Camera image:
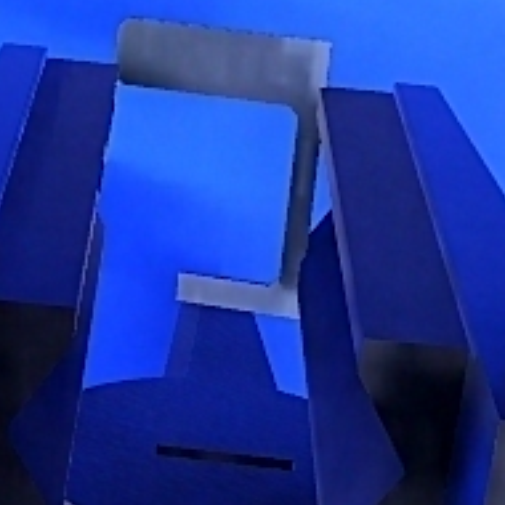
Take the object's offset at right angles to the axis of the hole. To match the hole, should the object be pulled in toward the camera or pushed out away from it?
Pulled in
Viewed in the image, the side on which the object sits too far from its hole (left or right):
Left
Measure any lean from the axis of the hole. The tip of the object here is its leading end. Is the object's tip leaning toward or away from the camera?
It's leaning toward the camera.
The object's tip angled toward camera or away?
toward
